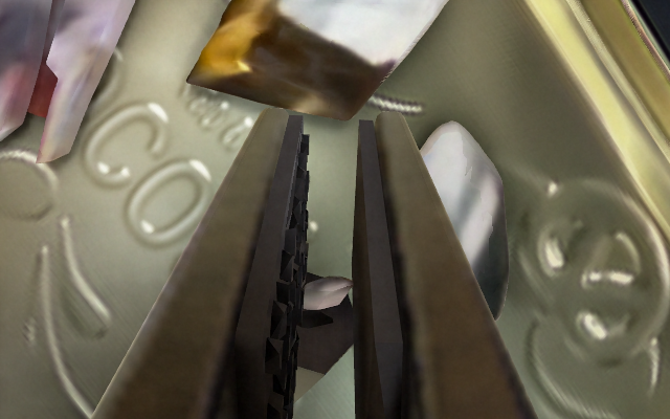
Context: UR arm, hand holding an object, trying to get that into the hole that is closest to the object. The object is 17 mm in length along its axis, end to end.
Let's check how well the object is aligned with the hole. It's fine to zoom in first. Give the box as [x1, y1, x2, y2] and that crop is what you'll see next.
[250, 210, 390, 350]
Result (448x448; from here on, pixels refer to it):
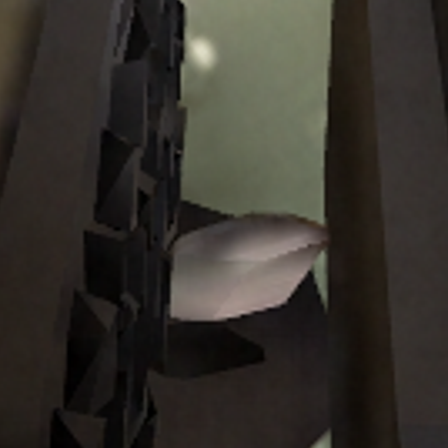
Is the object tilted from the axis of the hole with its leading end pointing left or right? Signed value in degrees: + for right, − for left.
6
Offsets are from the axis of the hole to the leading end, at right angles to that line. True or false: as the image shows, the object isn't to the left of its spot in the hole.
True
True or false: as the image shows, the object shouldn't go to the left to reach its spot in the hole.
False
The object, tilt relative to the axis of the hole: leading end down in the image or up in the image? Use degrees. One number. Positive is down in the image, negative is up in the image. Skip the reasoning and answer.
-8
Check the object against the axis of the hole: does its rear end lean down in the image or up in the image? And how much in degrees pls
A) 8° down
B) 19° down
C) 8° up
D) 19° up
A
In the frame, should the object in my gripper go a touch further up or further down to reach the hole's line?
down
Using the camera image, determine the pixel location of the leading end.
(211, 304)
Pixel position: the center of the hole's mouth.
(186, 350)
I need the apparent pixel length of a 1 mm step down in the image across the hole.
19.0
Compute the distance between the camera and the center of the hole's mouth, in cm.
10.0 cm
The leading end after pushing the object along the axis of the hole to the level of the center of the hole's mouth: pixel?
(208, 308)
